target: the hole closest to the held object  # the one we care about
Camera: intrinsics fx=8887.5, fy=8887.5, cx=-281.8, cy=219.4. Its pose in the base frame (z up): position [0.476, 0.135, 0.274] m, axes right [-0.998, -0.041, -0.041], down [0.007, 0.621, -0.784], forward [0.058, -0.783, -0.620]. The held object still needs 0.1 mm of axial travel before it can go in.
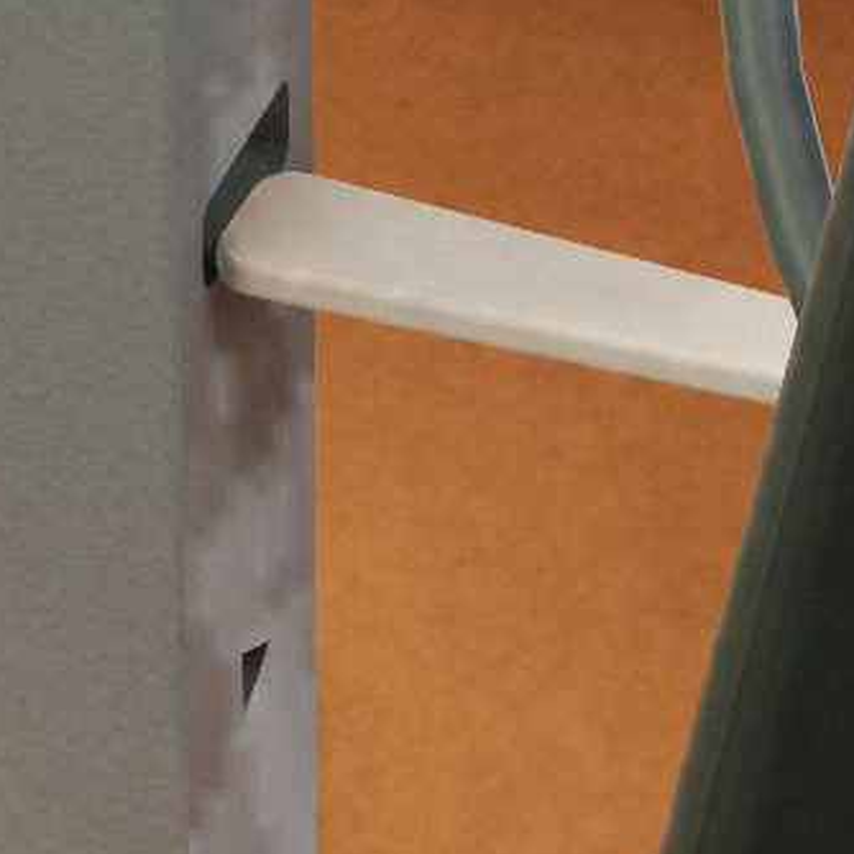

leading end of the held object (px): (236, 224)
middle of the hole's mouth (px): (246, 184)
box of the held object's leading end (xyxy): [205, 163, 266, 286]
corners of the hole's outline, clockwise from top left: (288, 72), (289, 157), (203, 297), (202, 211)
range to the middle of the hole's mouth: 60.3 cm
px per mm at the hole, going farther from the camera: 4.2
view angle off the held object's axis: 72°
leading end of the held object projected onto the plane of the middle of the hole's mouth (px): (234, 223)
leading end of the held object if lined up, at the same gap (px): (248, 184)
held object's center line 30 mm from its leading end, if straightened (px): (657, 323)

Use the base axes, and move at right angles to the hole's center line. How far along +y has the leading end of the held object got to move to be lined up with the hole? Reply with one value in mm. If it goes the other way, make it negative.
-2.1

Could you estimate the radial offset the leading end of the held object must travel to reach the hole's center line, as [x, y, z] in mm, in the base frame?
[-0.8, -2.1, 1.7]

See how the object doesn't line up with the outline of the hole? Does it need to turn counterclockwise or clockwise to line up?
counterclockwise

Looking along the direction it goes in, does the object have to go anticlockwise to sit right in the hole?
Yes

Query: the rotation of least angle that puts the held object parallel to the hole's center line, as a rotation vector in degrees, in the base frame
[0, -1, 1]

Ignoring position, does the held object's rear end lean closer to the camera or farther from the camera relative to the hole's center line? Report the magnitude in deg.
closer, 1°
